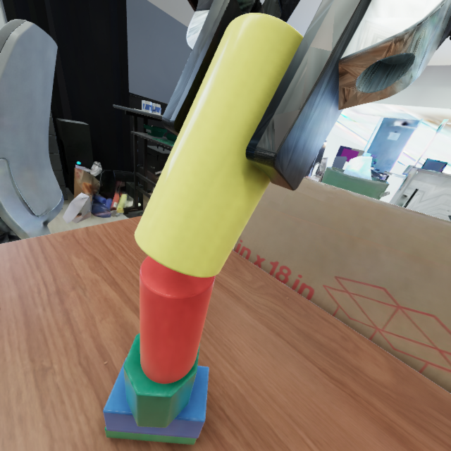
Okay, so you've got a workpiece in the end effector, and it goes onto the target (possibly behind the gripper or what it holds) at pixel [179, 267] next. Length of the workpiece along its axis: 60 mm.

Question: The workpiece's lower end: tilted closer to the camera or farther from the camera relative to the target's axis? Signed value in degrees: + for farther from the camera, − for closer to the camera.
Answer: -13.2

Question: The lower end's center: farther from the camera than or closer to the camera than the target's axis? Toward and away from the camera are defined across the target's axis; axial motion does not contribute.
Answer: closer

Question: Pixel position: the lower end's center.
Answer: x=180, y=250

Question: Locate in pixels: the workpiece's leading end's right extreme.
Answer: x=219, y=266

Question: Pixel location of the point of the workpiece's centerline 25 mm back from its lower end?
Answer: x=215, y=182

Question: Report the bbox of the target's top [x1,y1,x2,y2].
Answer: [139, 245, 216, 296]

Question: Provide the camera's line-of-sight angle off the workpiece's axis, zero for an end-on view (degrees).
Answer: 68.3

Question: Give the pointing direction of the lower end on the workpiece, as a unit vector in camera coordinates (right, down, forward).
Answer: [-0.48, 0.87, 0.15]

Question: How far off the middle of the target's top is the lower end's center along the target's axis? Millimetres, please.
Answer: 14.4 mm

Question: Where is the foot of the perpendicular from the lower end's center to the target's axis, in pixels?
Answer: x=183, y=237

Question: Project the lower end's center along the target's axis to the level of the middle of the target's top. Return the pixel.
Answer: x=176, y=282
